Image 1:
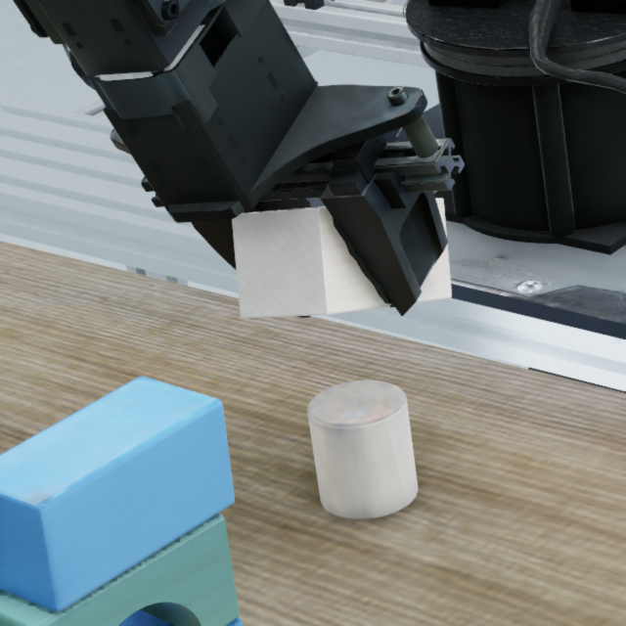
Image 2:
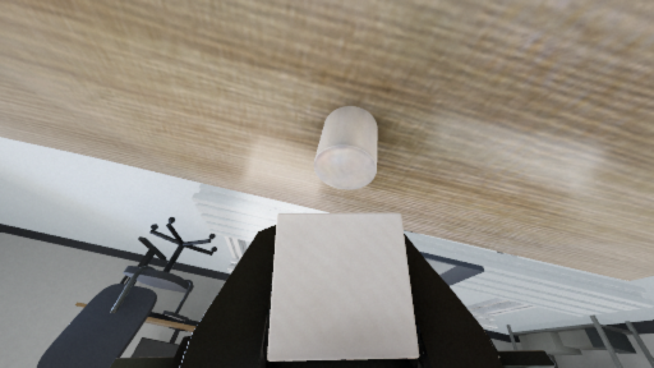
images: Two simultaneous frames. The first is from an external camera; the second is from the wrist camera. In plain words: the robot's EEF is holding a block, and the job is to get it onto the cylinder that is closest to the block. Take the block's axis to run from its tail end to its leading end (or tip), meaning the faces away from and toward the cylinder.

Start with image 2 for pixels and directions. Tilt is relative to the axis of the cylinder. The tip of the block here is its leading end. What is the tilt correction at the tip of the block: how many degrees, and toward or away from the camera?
20.7° away from the camera
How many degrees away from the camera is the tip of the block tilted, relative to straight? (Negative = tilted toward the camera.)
-20.7°
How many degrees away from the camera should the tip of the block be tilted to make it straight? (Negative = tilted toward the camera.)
20.7°
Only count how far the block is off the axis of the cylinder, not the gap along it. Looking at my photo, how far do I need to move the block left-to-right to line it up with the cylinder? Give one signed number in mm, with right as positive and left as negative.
+2.0 mm
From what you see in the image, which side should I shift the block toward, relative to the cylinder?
The right
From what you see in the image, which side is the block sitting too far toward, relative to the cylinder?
The left
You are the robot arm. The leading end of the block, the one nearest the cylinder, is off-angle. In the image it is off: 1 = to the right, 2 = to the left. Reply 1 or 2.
2
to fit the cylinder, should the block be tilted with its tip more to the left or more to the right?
right
